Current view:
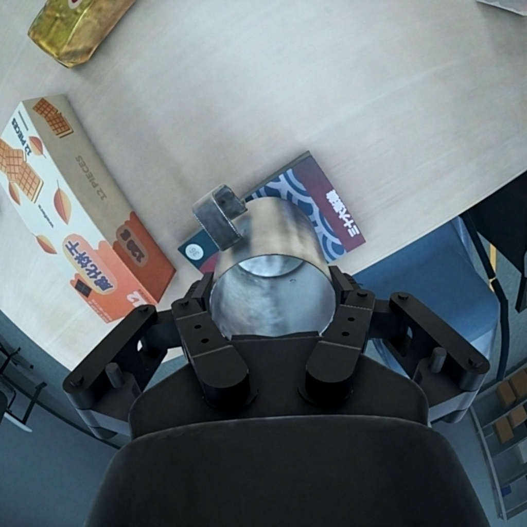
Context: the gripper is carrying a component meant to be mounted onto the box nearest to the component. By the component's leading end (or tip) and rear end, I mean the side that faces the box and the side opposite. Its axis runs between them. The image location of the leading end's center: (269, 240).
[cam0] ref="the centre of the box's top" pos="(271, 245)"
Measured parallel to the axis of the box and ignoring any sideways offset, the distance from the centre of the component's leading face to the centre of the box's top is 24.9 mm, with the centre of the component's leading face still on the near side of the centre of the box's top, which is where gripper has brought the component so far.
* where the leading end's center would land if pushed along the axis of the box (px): (269, 225)
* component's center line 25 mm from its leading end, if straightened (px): (269, 258)
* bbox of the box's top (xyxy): [176, 152, 366, 311]
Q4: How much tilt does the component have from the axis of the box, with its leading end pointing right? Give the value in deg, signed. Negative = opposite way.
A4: -1
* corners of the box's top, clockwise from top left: (176, 249), (313, 152), (366, 242), (240, 311)
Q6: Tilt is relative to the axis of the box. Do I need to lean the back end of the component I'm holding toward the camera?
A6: No.
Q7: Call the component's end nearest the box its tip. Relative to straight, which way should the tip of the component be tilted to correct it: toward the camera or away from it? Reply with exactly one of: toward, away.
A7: toward
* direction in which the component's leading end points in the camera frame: [0.00, -0.50, 0.87]
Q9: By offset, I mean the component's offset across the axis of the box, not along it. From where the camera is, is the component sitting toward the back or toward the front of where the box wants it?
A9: front
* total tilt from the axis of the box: 5°
